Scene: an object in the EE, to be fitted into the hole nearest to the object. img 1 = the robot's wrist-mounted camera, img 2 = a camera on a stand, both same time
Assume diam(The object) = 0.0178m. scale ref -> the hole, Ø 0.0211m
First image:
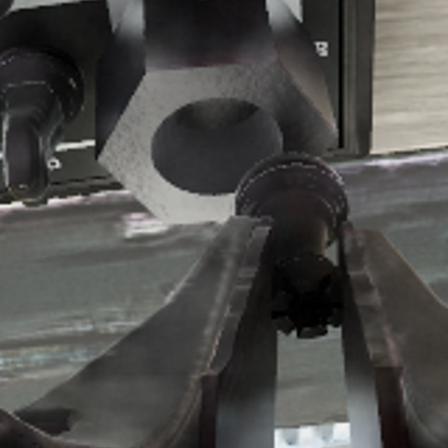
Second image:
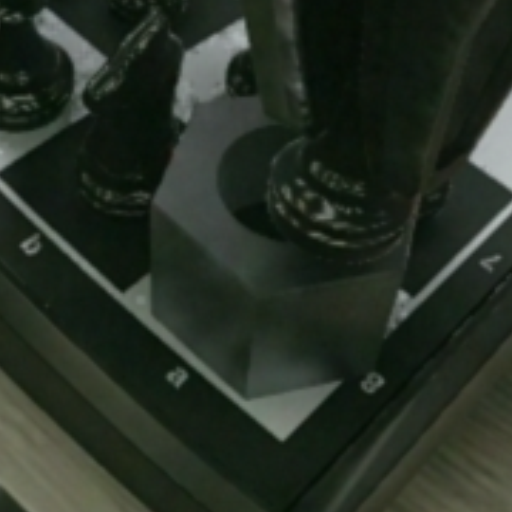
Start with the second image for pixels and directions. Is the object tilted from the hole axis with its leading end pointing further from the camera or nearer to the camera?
nearer
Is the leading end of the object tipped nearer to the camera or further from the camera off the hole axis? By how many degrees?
10° nearer
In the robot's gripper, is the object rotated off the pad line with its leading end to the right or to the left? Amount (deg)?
7° left
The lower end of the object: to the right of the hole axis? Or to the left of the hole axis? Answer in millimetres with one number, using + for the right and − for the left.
+5.8
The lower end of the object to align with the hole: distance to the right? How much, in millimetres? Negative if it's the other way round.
-5.8
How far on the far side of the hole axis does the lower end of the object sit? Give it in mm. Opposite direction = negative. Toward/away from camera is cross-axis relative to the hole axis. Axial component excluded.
-10.4
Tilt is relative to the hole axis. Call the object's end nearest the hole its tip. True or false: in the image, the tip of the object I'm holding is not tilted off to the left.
False
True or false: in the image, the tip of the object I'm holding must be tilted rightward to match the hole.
True
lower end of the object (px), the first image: (289, 196)
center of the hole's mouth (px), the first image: (216, 148)
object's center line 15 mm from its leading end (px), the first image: (299, 255)
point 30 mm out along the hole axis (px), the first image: (234, 295)
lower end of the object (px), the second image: (334, 214)
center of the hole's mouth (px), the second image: (294, 181)
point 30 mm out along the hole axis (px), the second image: (329, 3)
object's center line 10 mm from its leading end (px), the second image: (356, 150)
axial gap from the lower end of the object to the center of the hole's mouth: 6.9 mm
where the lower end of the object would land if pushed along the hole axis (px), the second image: (326, 250)
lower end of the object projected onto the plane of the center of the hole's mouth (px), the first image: (283, 166)
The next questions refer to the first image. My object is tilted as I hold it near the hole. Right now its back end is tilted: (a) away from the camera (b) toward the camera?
b
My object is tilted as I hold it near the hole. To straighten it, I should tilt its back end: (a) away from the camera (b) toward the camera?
a
